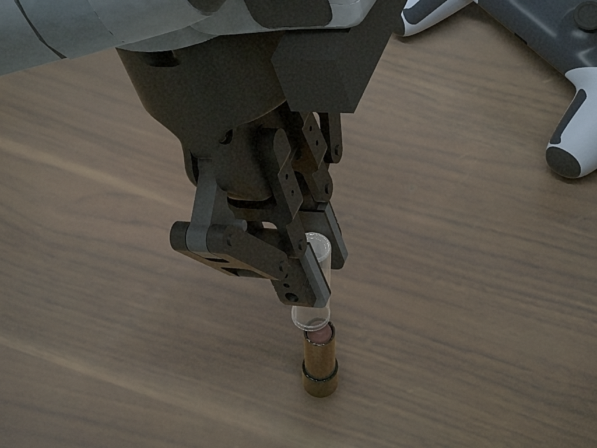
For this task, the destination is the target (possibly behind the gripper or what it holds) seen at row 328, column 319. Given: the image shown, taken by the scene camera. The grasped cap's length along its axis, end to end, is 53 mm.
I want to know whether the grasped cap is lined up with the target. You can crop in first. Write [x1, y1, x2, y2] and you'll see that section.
[250, 270, 350, 370]
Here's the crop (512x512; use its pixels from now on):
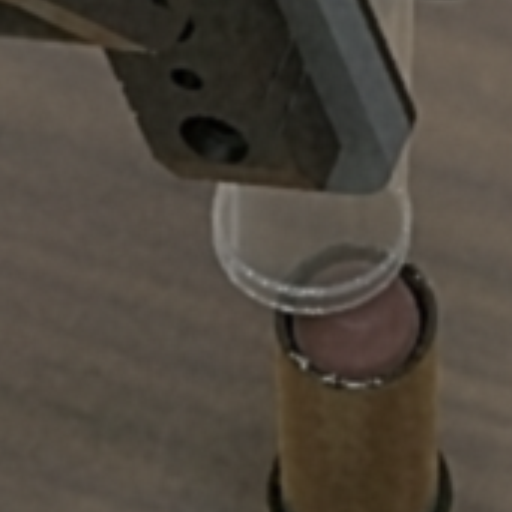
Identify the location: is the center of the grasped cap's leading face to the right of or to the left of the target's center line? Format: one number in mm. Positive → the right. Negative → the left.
-3.9
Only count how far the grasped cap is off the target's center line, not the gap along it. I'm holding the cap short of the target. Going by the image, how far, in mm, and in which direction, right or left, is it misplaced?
3.9 mm, left
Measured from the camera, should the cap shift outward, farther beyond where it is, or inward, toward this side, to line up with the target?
Inward
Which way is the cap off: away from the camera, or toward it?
away
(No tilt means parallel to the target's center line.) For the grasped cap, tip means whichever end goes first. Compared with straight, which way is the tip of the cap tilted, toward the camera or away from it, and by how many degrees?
Toward the camera, 9°
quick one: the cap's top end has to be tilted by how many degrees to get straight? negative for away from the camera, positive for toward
+9°
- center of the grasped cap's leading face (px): (311, 233)
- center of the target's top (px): (355, 299)
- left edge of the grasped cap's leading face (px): (212, 234)
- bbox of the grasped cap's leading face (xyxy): [212, 153, 410, 314]
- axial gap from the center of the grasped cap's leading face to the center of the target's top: 2.4 mm
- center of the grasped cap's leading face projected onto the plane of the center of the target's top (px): (311, 244)
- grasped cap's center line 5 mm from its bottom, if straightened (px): (310, 209)
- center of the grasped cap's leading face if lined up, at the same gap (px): (355, 288)
